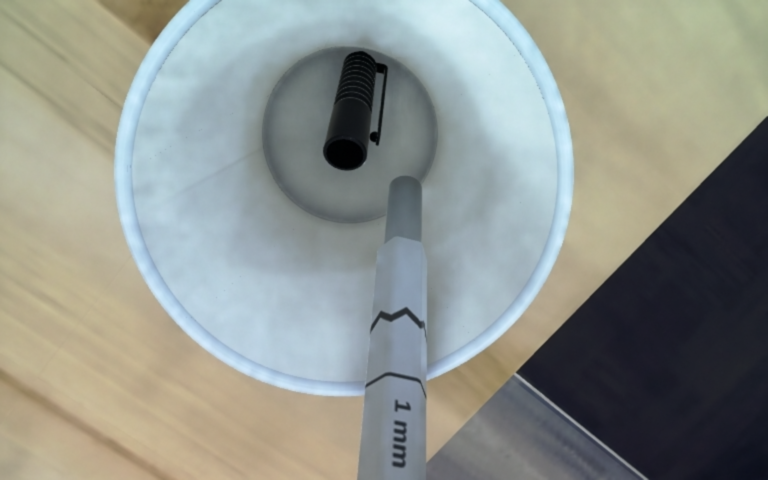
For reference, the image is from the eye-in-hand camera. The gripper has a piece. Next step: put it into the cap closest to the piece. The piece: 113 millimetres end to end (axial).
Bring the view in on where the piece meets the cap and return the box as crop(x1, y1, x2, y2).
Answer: crop(280, 40, 530, 290)
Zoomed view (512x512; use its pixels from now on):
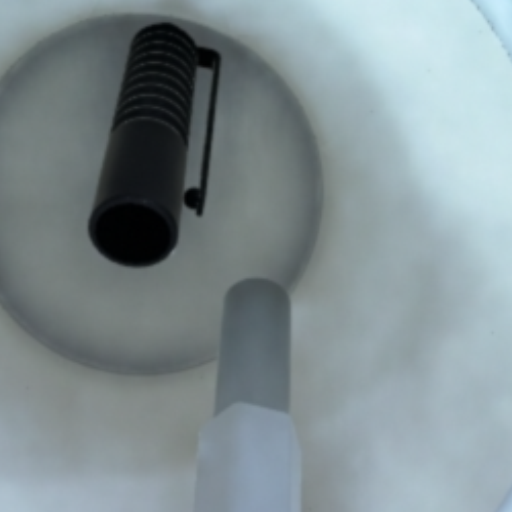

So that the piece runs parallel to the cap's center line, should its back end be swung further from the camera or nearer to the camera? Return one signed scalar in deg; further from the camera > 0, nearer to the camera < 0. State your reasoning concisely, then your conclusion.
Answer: If it were straight, the piece would be seen about 43° from end-on
It's seen about 34° from end-on
Its back end leans 43 - 34 = 9° nearer to the camera, so its leading end points further from the camera
Answer: 9

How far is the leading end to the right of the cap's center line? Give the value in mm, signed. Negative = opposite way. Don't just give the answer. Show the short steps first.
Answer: Leading end at (256, 306), cap at (133, 234)
Gap along the axis ≈ 11.8 mm
Pushed straight in, it lands at (260, 248)
Its miss has a component of 127.9 px to the right
Scale that way ≈ 7.35 px/mm
Offset = 127.9 / 7.35 = 17.4 mm
Answer: 17.4

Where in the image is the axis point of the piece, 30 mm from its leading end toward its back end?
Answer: (249, 460)

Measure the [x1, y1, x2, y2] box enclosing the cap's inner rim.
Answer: [95, 203, 170, 263]

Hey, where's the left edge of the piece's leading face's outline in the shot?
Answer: (222, 302)

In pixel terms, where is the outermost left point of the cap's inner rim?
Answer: (94, 229)

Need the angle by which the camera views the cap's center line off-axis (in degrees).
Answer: 40 deg

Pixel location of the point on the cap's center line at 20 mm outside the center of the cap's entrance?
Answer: (115, 336)
